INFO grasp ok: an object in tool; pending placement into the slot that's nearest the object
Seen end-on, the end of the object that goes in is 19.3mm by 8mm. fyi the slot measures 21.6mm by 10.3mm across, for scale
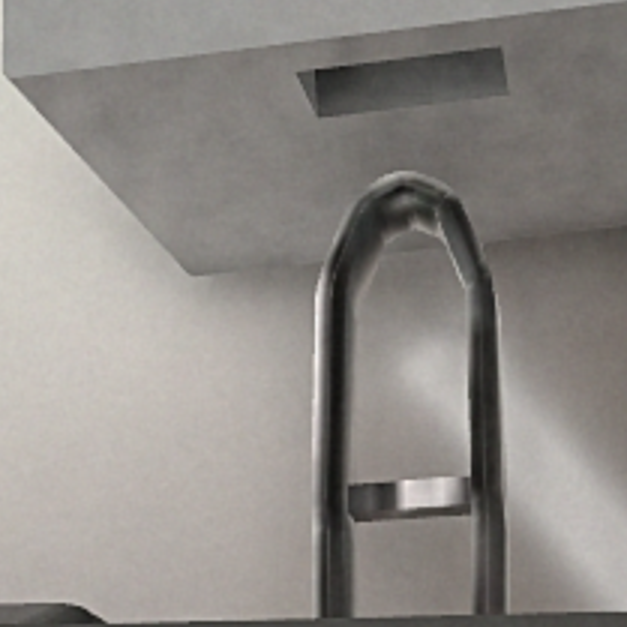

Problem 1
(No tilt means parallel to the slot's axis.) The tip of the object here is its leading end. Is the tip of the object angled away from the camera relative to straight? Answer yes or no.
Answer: yes
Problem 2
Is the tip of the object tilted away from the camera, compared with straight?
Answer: Yes
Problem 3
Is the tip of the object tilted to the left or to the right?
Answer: The tip is tilted to the right.
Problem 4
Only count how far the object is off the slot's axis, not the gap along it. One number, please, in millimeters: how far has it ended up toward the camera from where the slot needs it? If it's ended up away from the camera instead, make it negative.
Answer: -12.1 mm
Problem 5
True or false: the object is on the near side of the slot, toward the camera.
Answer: False
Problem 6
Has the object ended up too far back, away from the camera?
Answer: Yes
